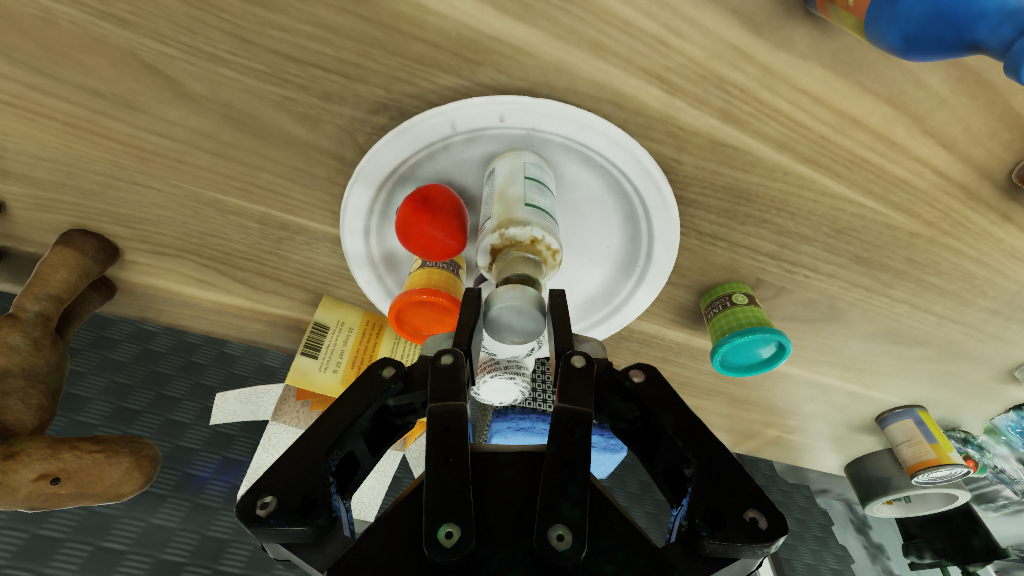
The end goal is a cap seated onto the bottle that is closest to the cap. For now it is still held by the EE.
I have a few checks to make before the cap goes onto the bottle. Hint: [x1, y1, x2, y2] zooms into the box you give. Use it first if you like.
[460, 240, 570, 350]
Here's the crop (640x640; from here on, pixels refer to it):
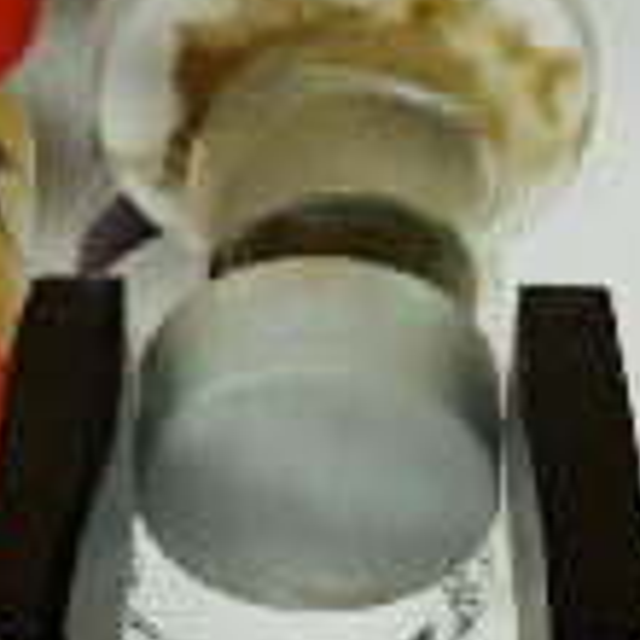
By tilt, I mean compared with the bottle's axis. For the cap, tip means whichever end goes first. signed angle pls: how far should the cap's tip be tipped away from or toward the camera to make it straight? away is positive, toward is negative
-3°
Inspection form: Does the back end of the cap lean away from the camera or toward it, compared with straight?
The back end leans 3° toward the camera.
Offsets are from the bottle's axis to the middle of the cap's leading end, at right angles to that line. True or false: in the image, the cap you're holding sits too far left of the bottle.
True
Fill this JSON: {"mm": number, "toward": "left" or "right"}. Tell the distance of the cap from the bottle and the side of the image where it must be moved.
{"mm": 1.6, "toward": "right"}
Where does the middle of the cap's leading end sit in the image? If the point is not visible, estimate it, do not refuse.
[319, 386]
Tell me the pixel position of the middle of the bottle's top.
[343, 290]
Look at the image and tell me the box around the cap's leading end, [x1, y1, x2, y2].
[138, 252, 501, 507]
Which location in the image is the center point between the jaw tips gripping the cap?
[321, 373]
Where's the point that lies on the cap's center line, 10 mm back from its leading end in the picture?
[318, 487]
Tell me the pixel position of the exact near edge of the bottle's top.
[345, 190]
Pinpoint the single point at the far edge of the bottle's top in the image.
[341, 383]
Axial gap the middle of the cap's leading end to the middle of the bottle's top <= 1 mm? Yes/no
no
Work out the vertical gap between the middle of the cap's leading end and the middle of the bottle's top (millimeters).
10.3 mm
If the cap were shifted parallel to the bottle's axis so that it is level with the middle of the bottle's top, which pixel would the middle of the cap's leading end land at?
[322, 287]
